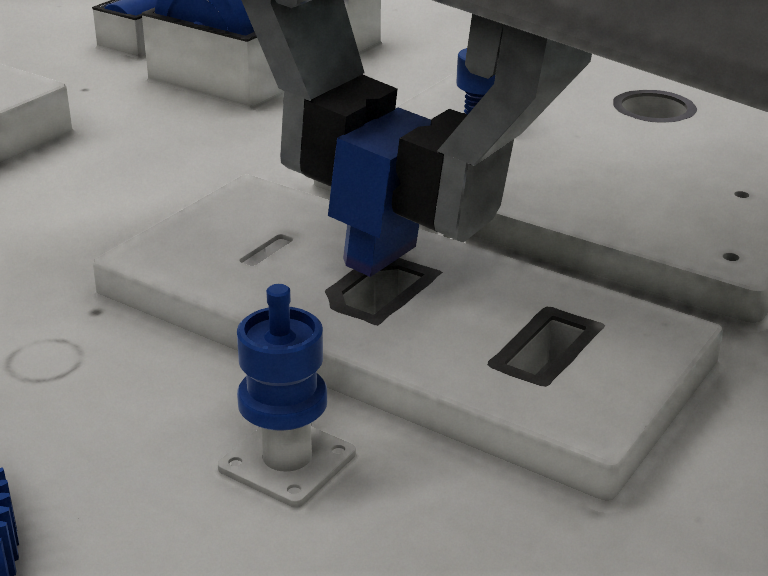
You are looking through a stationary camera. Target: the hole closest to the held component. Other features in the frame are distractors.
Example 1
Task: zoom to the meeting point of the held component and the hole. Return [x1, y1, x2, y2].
[220, 120, 500, 400]
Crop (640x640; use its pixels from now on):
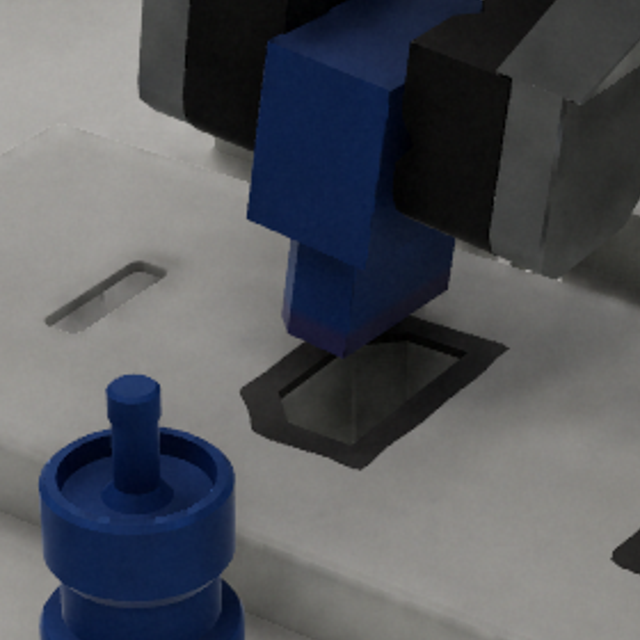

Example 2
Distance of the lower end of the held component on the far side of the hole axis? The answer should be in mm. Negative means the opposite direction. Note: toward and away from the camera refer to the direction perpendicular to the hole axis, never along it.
6.2

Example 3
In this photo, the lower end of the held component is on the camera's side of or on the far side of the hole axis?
far side

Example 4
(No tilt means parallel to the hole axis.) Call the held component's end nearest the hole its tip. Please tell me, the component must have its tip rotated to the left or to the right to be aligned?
To the right.

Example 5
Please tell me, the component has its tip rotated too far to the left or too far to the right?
Too far to the left.
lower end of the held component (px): (359, 306)
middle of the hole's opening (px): (363, 380)
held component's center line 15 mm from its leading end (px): (381, 154)
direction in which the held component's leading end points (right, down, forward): [-0.12, 0.85, 0.52]
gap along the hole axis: 3.8 mm
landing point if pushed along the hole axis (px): (359, 344)
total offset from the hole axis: 6.2 mm
